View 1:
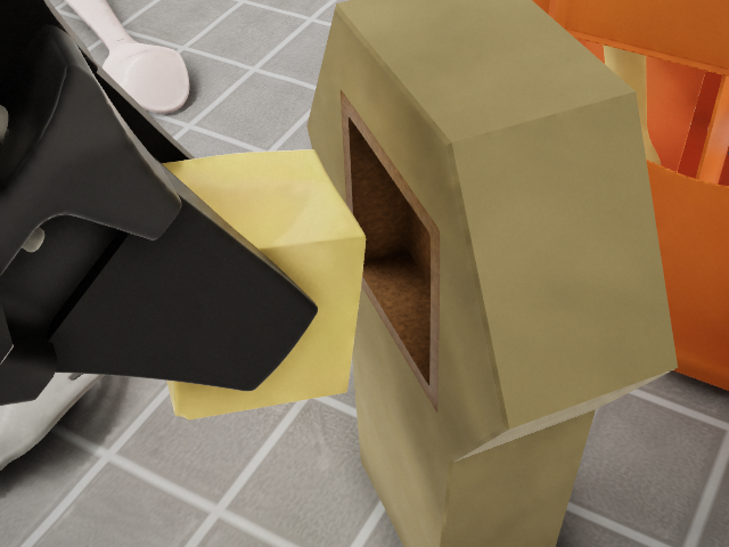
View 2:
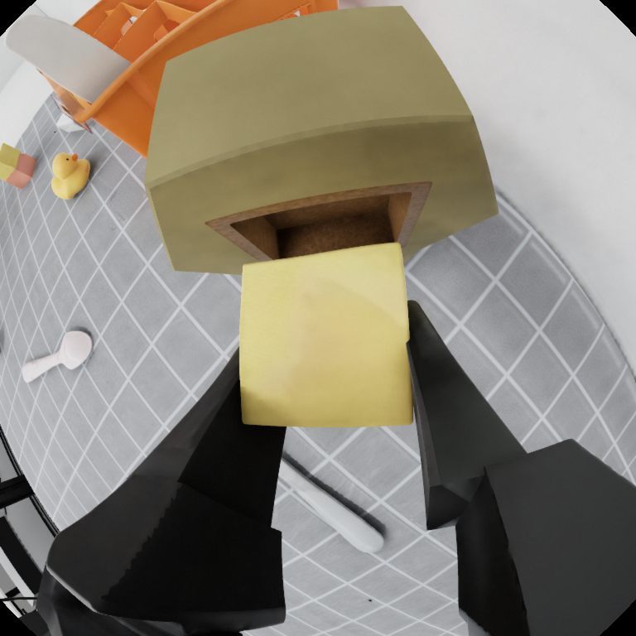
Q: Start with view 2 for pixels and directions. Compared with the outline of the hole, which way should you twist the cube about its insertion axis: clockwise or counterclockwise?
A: Twist it clockwise.

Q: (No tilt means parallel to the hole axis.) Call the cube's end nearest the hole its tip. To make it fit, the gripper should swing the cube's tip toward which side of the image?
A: Left

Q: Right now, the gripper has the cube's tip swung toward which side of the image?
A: Right

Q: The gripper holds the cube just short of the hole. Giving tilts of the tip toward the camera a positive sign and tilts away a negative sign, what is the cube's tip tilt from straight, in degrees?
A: -8°

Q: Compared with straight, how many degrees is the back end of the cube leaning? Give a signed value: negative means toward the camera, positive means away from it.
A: -8°

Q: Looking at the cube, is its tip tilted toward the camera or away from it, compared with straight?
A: away
